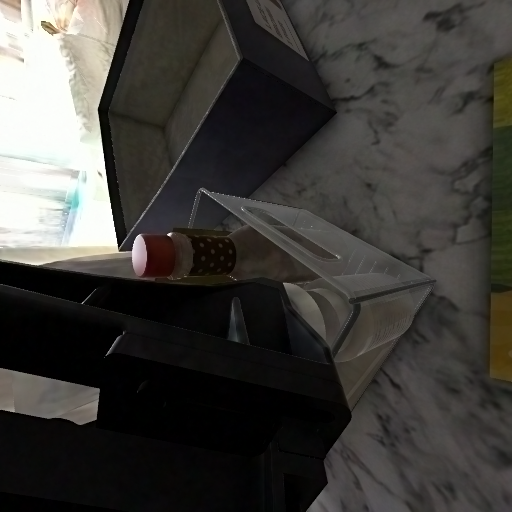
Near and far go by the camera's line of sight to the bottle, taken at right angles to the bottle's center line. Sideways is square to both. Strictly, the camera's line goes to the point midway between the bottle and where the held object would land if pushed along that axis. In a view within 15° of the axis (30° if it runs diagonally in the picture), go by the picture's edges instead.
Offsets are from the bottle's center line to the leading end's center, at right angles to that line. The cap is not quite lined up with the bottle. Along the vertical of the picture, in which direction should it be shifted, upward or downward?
Downward
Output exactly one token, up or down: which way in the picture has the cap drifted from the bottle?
up
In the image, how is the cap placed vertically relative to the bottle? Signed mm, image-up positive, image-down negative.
+3 mm
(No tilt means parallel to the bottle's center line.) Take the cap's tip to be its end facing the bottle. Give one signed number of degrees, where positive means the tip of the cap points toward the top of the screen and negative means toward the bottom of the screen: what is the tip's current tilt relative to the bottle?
4
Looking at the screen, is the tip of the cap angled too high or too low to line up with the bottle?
Too high
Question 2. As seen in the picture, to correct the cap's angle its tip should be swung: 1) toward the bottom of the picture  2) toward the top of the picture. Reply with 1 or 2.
1
